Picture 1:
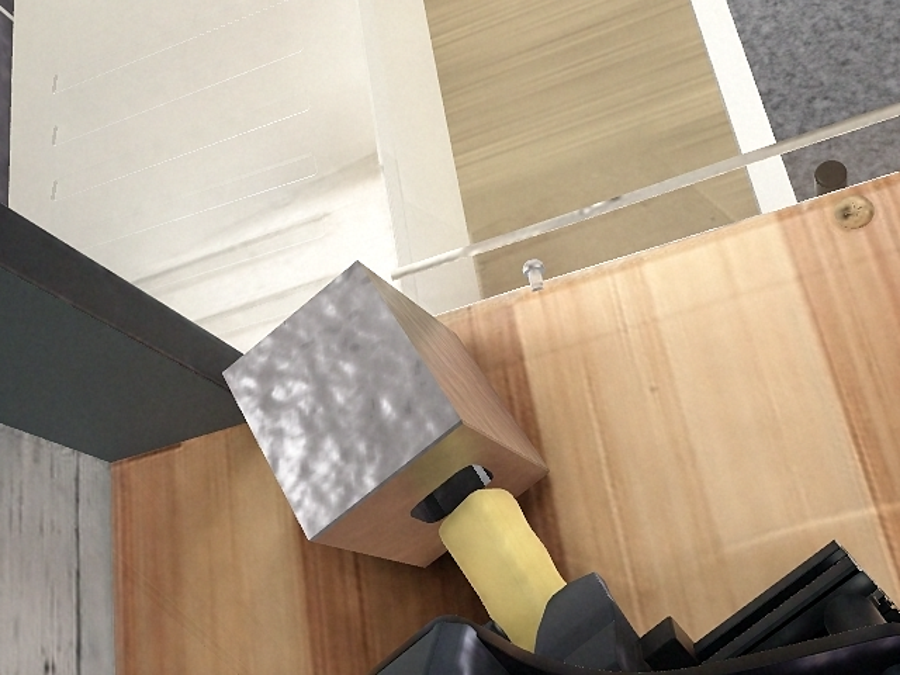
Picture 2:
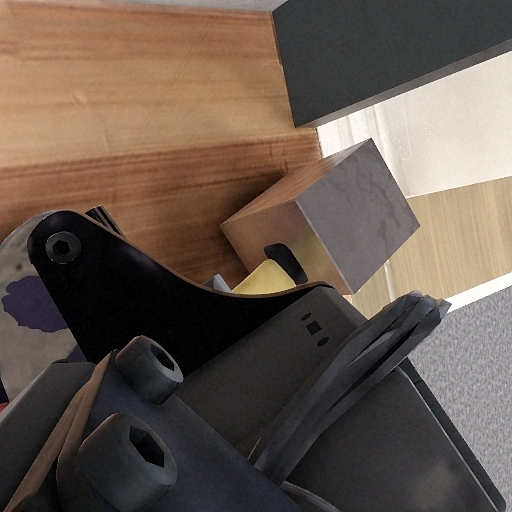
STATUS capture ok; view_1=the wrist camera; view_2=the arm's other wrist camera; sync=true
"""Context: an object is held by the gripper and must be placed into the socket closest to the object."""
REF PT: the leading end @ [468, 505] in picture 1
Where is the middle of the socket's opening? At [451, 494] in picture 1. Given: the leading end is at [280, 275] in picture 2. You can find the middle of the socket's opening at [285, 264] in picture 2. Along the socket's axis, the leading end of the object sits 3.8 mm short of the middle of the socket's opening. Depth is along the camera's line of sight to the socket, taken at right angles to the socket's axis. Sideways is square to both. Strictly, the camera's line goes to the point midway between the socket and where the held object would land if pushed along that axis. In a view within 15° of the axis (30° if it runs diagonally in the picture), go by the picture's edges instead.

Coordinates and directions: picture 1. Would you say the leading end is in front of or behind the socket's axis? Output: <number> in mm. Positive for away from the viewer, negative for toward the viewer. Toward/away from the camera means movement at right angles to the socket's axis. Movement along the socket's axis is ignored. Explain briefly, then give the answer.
Picture 1: leading end at [468, 505], socket at [451, 494]
Picture 2: leading end at [280, 275], socket at [285, 264]
Let g be the gap along the axis, d the offset away from picture 1's camera, and s the offset to the right in picture 1
s ≈ 1.7 mm
In picture 1 it looks 3.5 mm out along the axis: 0.93 g + 0.36 d = 3.5
In picture 2 it looks 1.5 mm across the axis (down is positive): -0.53 d + 0.85 s = 1.5
Solving: g = 3.8 mm, d = -0.1 mm
=> -0.1
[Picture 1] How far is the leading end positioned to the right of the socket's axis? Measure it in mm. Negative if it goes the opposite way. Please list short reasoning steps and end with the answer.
Leading end at [468, 505], socket at [451, 494]
Gap along the axis ≈ 3.8 mm
Pushed straight in, it lands at [459, 489]
Its miss has a component of 8.6 px to the right
Scale that way ≈ 5.18 px/mm
Offset = 8.6 / 5.18 = 1.7 mm
=> 1.7
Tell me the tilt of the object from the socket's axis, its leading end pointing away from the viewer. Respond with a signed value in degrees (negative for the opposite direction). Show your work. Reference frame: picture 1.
Leading end at [468, 505]
20 mm back along its center line: [525, 593]
If it were straight, that would be at [524, 594]
The difference has a component of 0.6 px away from the viewer
At about 1.41 px/mm, that's 0.6 / 1.41 = 0.4 mm
Its rear end leans asin(0.4 / 20) = 1° that way, so its leading end points toward the viewer
=> -1
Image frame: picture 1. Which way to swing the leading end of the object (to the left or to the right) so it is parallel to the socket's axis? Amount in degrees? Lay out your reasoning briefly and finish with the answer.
Leading end at [468, 505]
20 mm back along its center line: [525, 593]
If it were straight, that would be at [524, 594]
The difference has a component of 1.5 px to the right
At about 5.5 px/mm, that's 1.5 / 5.5 = 0.3 mm
Its rear end leans asin(0.3 / 20) = 1° that way, so its leading end points to the left
=> right, 1 degree
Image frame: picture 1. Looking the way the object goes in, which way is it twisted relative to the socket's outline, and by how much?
Counterclockwise, 20°
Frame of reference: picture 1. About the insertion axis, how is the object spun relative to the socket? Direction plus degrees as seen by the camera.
CCW 20°
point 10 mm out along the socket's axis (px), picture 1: [478, 536]
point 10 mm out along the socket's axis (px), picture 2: [266, 281]
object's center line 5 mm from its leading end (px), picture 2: [270, 284]
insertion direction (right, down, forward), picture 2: [0.66, -0.55, 0.50]
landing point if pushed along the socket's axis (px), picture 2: [287, 268]
